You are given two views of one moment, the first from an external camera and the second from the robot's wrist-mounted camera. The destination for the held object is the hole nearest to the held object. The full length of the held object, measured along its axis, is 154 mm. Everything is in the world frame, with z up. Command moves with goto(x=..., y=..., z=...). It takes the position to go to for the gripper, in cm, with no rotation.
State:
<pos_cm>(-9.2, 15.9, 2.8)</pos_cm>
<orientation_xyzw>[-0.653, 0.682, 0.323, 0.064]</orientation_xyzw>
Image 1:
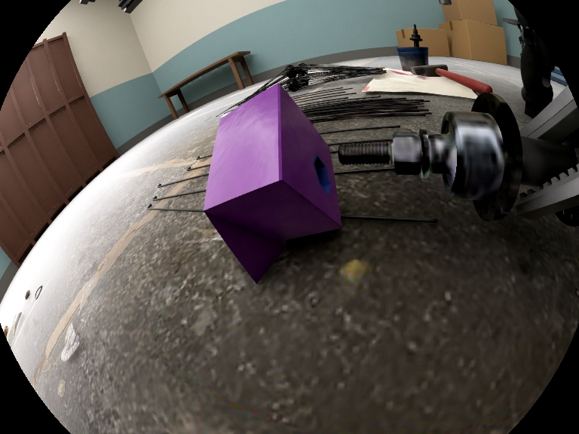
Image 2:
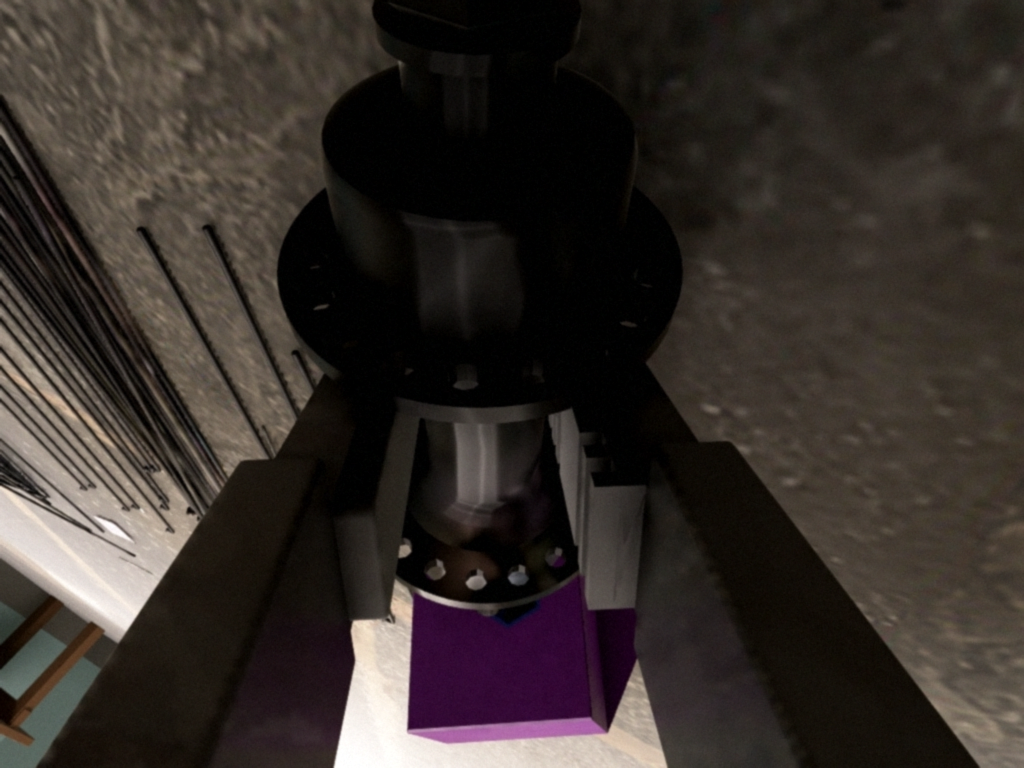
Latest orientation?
[-0.653, 0.682, 0.323, 0.064]
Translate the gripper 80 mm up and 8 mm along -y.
goto(x=-9.2, y=15.1, z=10.8)
